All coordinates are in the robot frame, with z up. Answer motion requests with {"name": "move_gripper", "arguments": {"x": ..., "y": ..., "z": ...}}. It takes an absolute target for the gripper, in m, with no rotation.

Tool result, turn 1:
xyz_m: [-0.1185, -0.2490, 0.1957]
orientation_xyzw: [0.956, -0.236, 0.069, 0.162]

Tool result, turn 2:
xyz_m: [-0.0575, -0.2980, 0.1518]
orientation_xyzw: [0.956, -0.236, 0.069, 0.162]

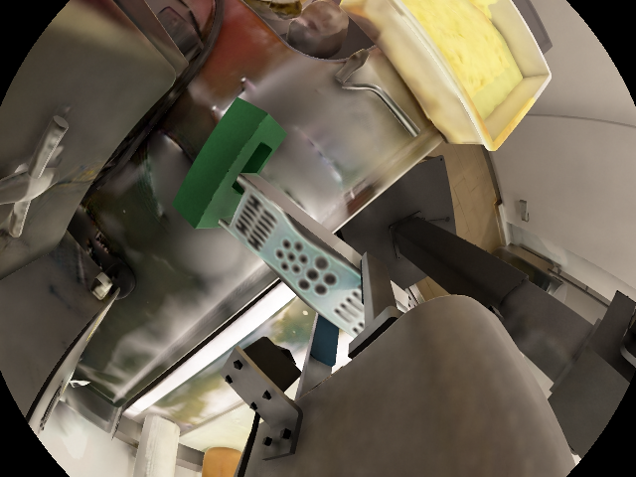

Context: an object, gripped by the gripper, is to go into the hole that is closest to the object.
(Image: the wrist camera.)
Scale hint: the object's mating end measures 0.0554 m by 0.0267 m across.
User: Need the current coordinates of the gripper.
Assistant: [-0.0575, -0.2980, 0.1518]
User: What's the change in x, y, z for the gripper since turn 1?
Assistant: [0.0610, -0.0490, -0.0439]
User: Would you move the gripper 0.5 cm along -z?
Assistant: {"name": "move_gripper", "arguments": {"x": -0.0575, "y": -0.2980, "z": 0.1468}}
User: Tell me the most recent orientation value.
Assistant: [0.956, -0.236, 0.069, 0.162]
